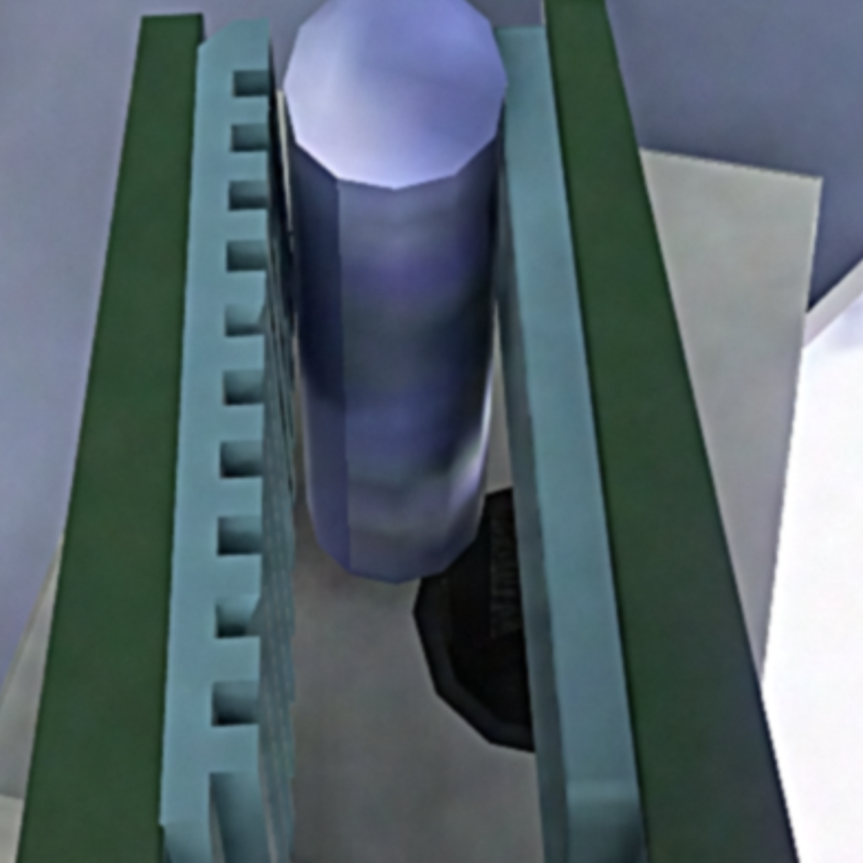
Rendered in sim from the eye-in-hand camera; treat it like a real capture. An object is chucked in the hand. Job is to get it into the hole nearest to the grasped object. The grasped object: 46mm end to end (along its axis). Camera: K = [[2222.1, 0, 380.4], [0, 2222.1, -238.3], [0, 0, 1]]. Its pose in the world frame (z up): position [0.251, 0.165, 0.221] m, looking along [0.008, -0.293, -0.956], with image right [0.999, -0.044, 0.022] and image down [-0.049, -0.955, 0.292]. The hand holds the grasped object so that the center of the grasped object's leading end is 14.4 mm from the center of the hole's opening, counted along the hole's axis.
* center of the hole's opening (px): (553, 611)
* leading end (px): (396, 503)
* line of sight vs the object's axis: 30°
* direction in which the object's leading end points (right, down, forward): [0.01, 0.75, 0.67]
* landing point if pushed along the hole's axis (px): (402, 616)

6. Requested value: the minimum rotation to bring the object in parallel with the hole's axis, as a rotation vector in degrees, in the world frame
[-3, 0, 1]

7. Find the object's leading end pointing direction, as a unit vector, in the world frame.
[-0.02, -0.91, -0.42]

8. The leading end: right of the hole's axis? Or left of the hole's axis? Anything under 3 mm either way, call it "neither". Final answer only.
left

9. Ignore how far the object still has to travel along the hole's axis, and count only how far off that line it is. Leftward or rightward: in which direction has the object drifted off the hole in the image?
Leftward

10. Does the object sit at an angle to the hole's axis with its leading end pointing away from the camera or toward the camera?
away

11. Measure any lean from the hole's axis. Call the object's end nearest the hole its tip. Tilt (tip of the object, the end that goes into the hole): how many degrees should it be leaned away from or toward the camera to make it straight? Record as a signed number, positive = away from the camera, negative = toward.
-3°

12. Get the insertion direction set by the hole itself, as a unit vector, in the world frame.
[0.00, -0.93, -0.37]
